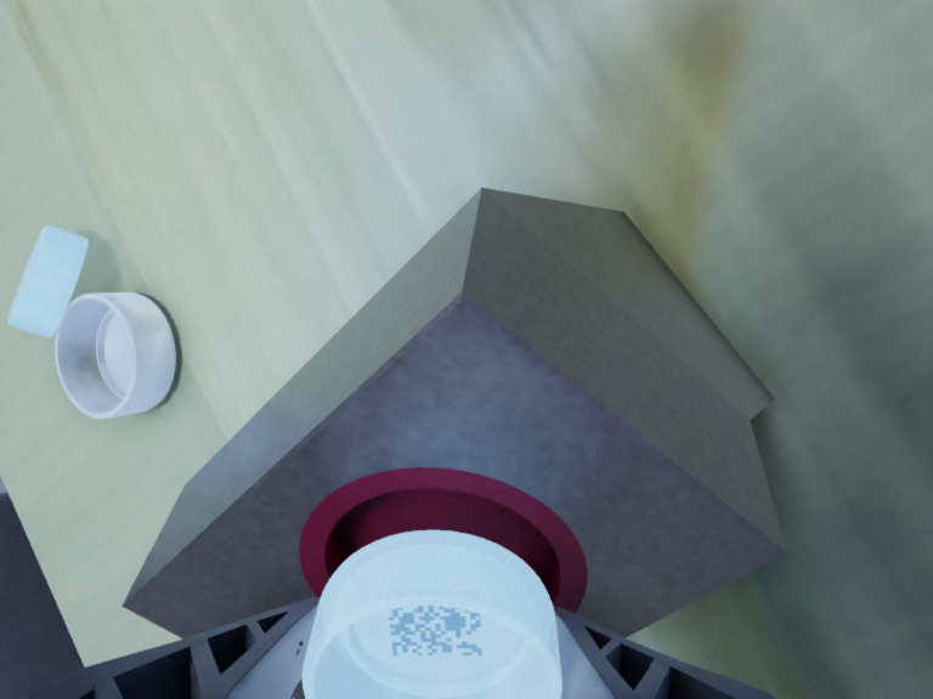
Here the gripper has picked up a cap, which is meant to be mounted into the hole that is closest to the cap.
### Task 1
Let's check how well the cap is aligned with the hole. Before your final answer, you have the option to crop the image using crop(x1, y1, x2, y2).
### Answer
crop(280, 229, 750, 699)
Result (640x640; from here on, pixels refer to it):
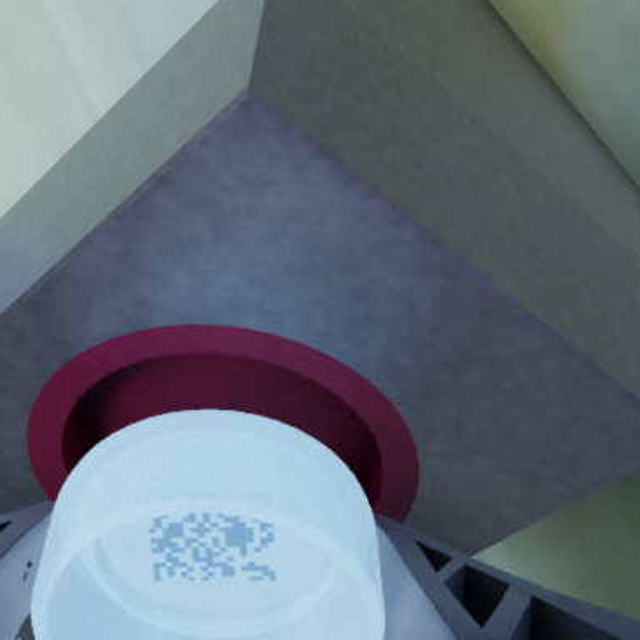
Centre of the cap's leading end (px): (214, 525)
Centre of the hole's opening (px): (220, 467)
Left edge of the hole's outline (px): (61, 443)
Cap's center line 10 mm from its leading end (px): (209, 606)
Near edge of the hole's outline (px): (237, 355)
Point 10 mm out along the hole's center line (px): (209, 544)
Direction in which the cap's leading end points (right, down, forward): [0.02, -0.48, 0.88]
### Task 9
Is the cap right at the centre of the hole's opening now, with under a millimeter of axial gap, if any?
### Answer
No
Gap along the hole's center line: 11.0 mm
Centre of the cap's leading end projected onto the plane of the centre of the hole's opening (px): (227, 440)
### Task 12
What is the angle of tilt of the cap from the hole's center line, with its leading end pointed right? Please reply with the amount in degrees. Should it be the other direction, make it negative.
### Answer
-3
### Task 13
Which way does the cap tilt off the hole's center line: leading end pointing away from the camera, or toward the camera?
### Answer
Away
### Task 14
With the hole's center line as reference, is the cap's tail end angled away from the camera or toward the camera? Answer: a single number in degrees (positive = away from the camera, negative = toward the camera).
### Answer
-7
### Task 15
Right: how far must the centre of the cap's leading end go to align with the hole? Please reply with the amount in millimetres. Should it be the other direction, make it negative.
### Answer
-0.3
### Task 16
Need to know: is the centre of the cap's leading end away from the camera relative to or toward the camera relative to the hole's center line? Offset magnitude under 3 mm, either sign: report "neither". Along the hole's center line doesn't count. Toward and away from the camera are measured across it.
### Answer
Toward
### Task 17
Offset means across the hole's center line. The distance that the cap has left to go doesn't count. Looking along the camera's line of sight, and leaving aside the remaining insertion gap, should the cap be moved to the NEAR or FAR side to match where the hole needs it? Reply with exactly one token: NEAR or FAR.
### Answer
FAR
